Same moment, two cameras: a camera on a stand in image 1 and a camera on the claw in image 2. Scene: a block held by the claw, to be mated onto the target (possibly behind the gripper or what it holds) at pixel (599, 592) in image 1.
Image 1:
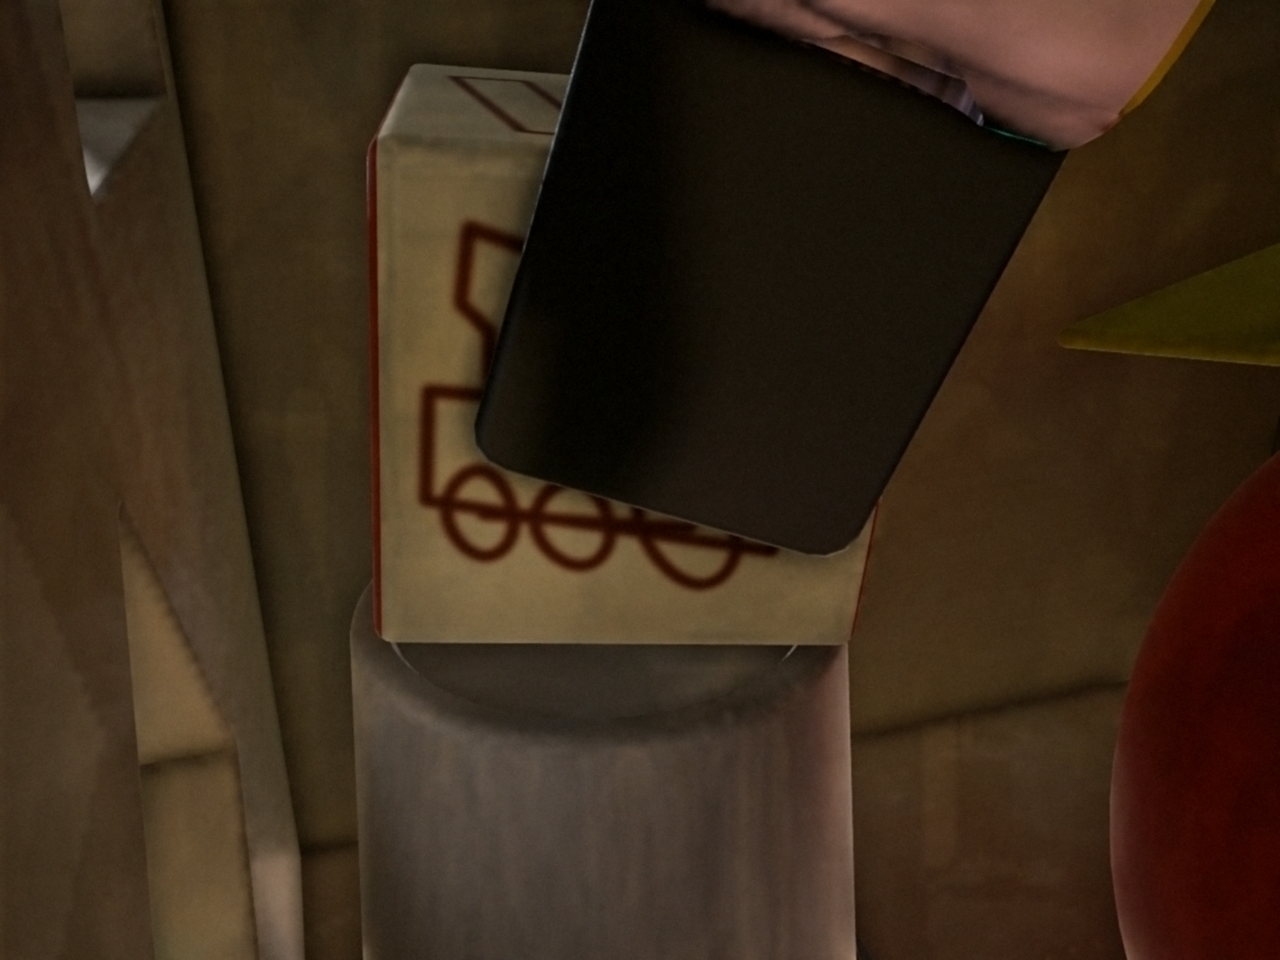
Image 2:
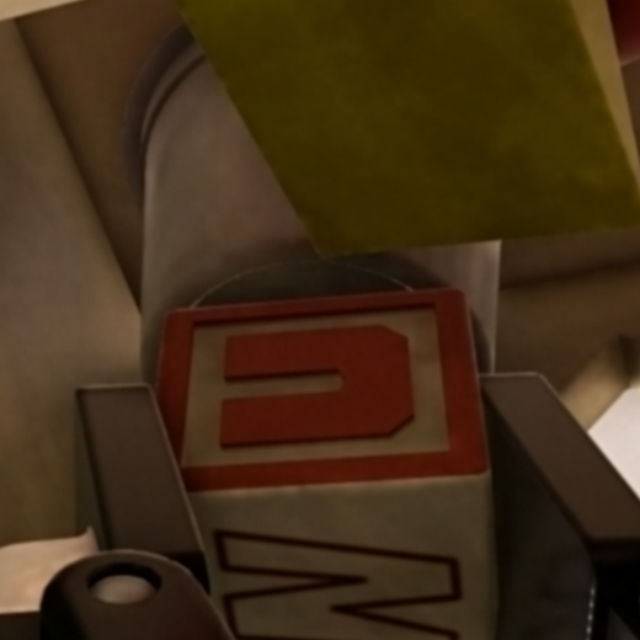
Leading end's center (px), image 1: (601, 534)
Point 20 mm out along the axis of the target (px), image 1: (592, 339)
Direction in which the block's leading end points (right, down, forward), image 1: [-0.09, 0.90, 0.44]
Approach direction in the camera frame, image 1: [0.01, 0.91, 0.41]
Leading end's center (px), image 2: (326, 416)
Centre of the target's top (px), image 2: (313, 382)
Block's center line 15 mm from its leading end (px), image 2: (328, 507)
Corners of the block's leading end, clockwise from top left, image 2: (163, 306), (465, 280), (481, 520), (201, 537)
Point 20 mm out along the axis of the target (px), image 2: (307, 515)
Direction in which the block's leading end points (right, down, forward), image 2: [0.12, -0.54, 0.83]
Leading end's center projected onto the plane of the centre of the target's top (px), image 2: (327, 380)
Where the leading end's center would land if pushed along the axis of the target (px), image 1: (603, 602)

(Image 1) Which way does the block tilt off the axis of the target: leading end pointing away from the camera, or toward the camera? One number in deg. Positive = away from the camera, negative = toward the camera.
2.2

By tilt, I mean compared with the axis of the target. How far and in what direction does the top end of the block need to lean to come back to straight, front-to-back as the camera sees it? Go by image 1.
2.2° away from the camera

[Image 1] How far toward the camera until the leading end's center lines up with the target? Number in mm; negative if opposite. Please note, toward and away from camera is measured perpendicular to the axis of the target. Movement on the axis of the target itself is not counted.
-1.5

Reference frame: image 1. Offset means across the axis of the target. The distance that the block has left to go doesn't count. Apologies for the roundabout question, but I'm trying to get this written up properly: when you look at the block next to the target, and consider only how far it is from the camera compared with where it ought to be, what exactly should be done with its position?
Move it farther from the camera

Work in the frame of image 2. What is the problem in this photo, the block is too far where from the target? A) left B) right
B

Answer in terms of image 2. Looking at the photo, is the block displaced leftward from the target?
No
